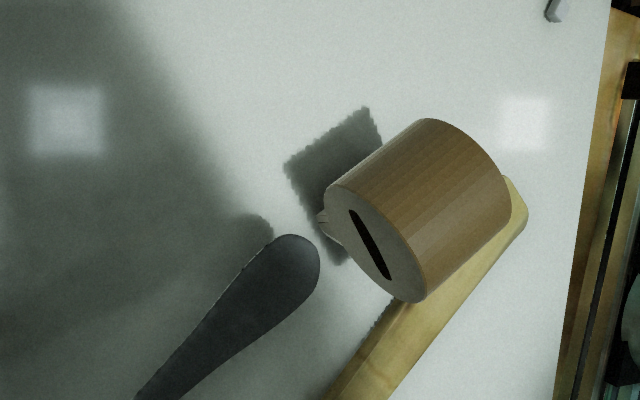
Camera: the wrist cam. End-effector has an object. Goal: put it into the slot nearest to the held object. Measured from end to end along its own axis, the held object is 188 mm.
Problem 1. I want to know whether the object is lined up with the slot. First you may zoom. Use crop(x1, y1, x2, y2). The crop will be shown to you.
crop(100, 30, 470, 400)
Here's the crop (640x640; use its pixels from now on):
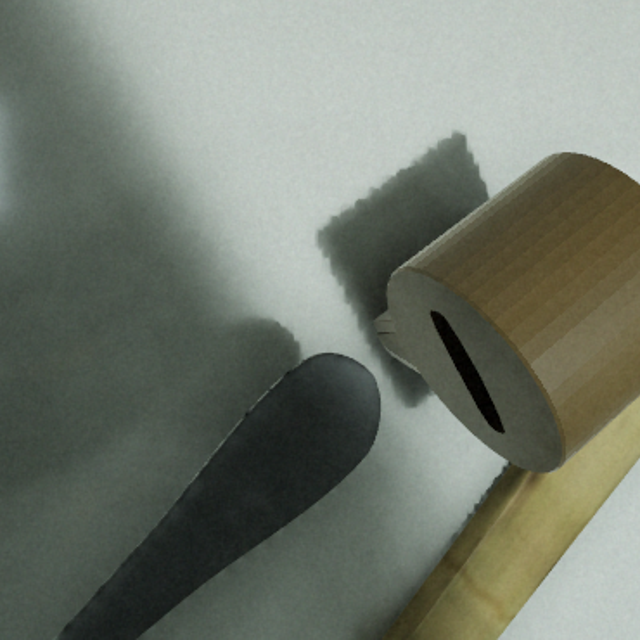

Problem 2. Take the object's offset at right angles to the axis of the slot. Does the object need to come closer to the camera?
Yes.

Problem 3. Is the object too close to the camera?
No.

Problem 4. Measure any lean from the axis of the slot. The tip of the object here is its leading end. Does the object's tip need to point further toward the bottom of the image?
Yes

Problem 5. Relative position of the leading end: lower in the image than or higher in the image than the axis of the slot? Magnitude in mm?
Higher, 10.4 mm

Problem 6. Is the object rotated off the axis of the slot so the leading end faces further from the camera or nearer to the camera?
Further

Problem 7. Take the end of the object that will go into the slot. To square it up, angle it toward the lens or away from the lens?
Toward the lens
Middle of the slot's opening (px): [469, 374]
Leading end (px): [371, 376]
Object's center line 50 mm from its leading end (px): [148, 584]
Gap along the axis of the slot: 13.6 mm
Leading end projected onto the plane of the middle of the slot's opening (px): [428, 330]
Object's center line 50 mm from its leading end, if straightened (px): [131, 566]
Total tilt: 8°
